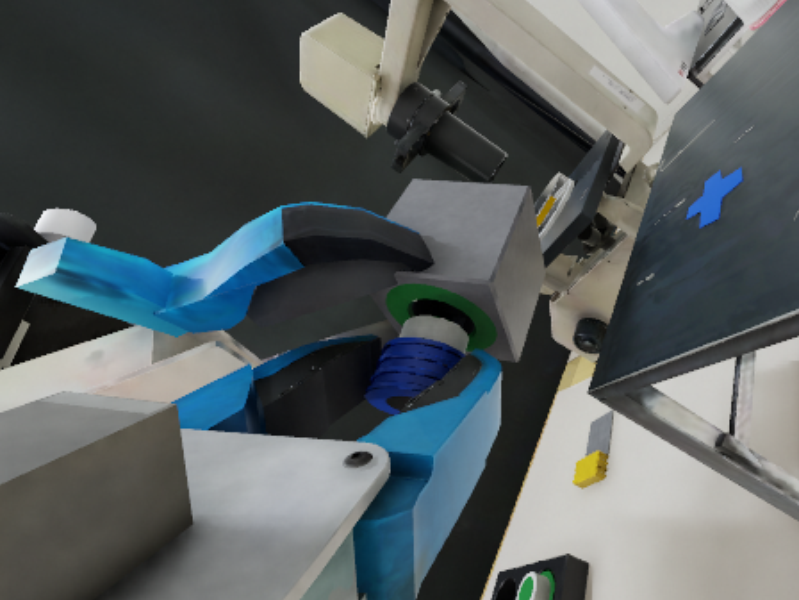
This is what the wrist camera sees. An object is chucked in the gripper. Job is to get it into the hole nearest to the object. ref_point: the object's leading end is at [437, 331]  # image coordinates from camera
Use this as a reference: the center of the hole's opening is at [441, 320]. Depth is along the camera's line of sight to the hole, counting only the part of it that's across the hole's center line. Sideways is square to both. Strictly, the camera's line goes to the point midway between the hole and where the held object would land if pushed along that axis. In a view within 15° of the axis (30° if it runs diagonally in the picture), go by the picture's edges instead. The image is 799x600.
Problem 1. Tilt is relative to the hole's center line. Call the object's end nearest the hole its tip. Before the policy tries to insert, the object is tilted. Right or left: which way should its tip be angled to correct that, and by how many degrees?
Right, 6 degrees
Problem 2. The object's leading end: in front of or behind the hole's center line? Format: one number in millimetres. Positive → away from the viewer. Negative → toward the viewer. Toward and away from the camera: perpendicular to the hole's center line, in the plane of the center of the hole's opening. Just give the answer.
0
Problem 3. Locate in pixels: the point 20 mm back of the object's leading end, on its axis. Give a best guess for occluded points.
[425, 368]
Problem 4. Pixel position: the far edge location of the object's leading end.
[431, 344]
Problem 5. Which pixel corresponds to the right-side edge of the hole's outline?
[473, 333]
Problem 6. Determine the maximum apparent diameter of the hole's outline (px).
70
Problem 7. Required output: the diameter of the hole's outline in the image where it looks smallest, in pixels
33
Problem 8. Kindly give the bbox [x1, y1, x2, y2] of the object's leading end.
[404, 314, 468, 347]
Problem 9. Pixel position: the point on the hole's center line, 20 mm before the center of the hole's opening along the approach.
[426, 353]
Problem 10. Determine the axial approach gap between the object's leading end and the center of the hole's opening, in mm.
7
